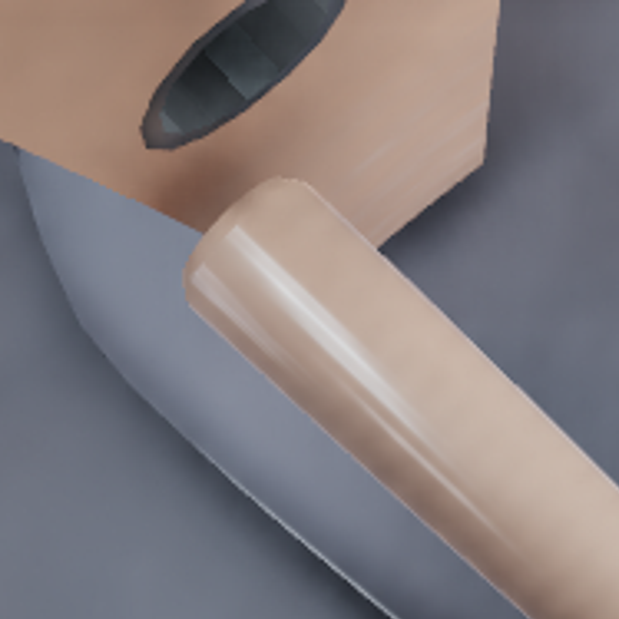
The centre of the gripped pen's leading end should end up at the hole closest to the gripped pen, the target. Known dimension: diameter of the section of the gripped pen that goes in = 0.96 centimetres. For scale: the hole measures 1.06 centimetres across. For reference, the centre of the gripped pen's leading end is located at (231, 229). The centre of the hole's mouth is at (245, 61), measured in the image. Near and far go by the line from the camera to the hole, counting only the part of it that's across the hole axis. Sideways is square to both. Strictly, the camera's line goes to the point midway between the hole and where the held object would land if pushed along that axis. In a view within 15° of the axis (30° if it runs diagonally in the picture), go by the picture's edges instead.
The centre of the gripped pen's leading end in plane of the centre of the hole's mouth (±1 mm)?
no
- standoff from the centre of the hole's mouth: 4.8 mm
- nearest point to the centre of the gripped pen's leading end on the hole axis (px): (299, 122)
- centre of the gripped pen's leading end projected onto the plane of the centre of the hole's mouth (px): (183, 174)
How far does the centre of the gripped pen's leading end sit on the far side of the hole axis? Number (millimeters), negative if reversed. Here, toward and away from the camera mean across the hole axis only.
+7.6
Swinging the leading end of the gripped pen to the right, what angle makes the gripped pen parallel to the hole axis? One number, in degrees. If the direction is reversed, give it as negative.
+5
